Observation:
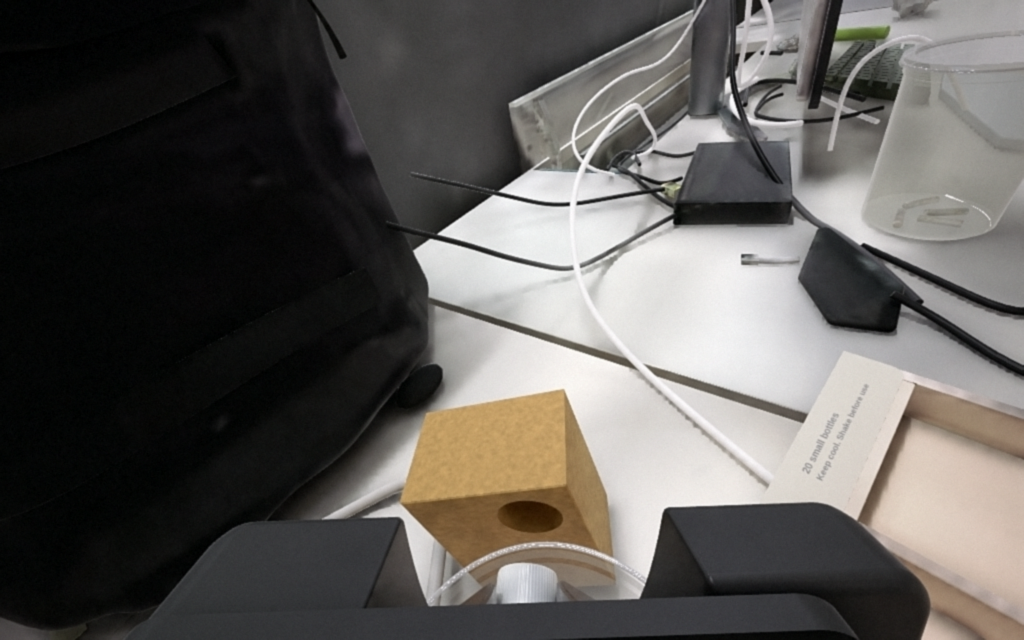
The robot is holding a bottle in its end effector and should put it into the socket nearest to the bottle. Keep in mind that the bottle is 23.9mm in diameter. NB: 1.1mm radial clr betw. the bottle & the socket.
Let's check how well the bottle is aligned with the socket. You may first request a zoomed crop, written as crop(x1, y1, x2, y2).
crop(440, 450, 620, 630)
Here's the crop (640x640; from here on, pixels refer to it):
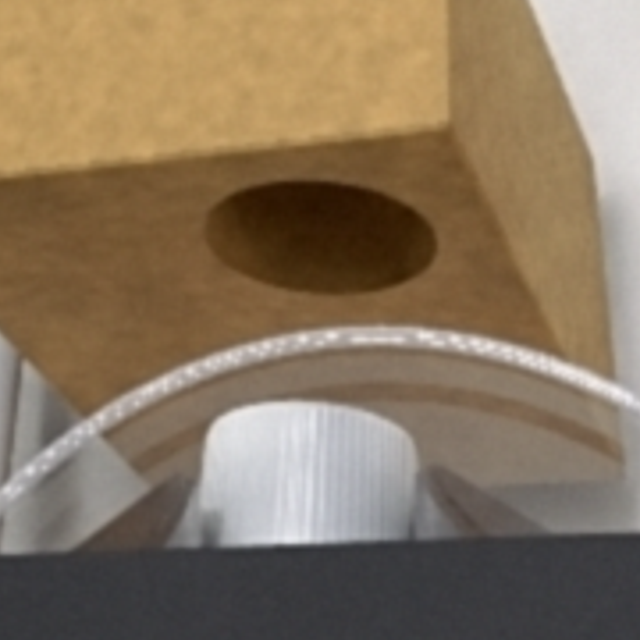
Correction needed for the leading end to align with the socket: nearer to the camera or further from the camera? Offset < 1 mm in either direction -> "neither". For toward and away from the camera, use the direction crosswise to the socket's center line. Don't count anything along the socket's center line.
further
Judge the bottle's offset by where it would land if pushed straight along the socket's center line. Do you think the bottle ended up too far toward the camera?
Yes
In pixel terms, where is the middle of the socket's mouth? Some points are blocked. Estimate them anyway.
(319, 240)
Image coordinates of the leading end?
(311, 440)
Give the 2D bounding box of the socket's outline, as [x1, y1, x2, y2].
[203, 180, 437, 294]
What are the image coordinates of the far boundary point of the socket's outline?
(317, 294)
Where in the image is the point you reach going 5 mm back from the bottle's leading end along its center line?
(309, 497)
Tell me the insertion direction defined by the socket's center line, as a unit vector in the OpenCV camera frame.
[0.08, -0.63, 0.78]
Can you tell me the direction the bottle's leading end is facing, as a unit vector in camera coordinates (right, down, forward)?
[0.07, -0.63, 0.77]
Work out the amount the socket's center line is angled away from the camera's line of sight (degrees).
64.2°
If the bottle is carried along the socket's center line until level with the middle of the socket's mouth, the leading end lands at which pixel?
(320, 232)
